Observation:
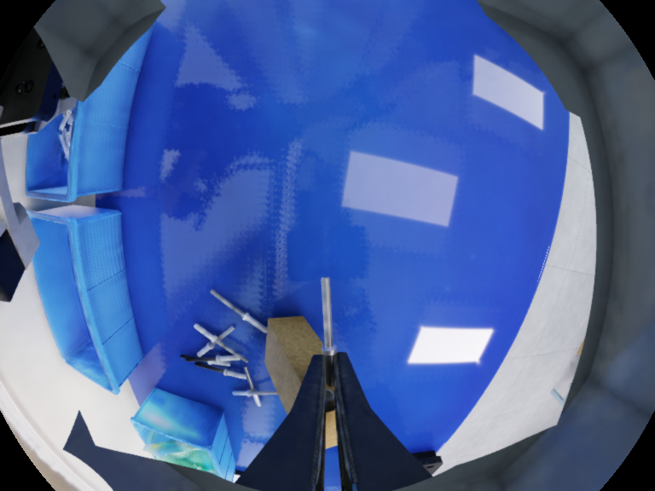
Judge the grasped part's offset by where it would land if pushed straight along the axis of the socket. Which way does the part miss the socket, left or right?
right
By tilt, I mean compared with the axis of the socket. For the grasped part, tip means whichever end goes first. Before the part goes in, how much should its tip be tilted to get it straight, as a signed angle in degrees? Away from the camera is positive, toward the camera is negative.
+5°
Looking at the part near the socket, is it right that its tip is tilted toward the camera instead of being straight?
Yes
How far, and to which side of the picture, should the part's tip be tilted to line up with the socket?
14° to the left
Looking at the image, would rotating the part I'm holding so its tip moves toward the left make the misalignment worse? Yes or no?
No
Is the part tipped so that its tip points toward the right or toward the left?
Its tip points toward the right.
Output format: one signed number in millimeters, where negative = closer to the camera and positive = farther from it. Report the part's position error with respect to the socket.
-3
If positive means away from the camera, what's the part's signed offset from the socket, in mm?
-3 mm
